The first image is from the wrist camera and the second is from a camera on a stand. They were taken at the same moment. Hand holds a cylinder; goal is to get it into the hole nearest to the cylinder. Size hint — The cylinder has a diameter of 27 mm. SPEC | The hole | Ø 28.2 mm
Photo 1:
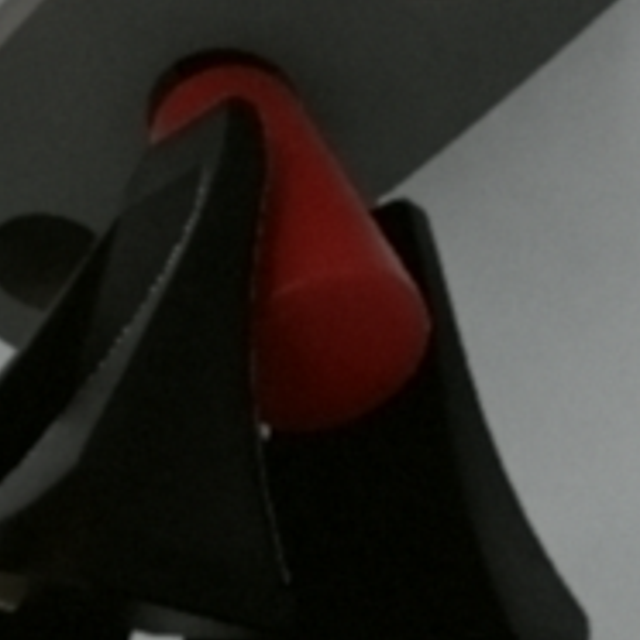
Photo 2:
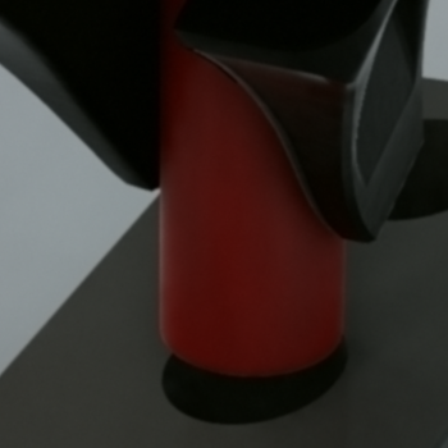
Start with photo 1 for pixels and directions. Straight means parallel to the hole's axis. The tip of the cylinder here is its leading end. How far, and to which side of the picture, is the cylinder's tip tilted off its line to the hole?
13° to the left
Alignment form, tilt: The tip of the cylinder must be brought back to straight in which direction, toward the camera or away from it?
The tip must be brought back 5° toward the camera.
